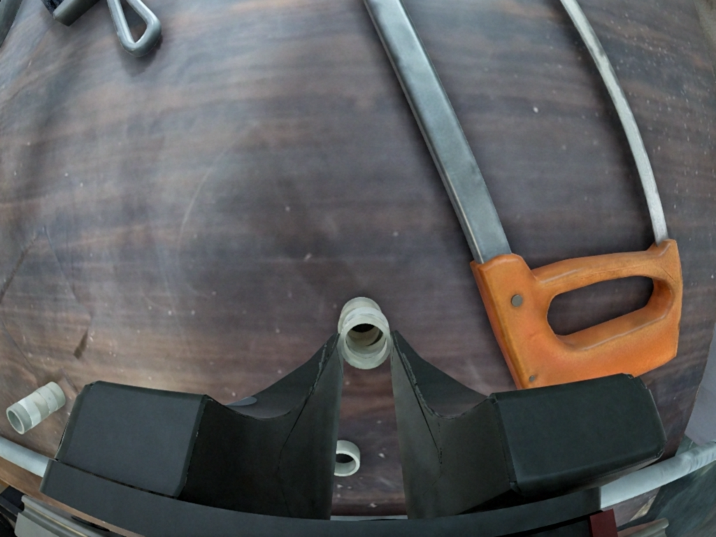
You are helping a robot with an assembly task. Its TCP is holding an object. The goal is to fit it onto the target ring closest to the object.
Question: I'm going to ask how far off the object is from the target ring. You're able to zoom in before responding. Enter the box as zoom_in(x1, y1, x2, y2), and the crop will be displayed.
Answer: zoom_in(320, 270, 420, 370)
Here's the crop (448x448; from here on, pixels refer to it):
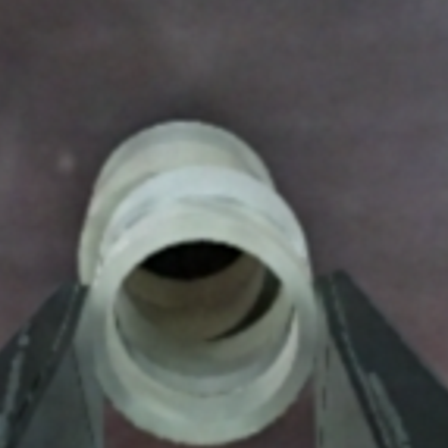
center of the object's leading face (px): x=203, y=309
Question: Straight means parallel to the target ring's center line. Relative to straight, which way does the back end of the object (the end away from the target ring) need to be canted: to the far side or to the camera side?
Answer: Far side
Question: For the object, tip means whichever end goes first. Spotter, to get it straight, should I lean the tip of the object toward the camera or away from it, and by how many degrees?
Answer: Toward the camera, 9.0°
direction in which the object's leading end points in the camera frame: [0.04, -0.02, 1.00]
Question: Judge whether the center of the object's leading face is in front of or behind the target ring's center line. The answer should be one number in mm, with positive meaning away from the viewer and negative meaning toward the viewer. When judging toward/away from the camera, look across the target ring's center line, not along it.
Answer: +1
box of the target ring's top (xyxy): [94, 192, 312, 396]
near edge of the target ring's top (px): x=203, y=191
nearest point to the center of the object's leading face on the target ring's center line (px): x=203, y=304
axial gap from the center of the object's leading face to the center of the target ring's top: 2 mm
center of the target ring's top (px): x=203, y=296
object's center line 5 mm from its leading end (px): x=202, y=321
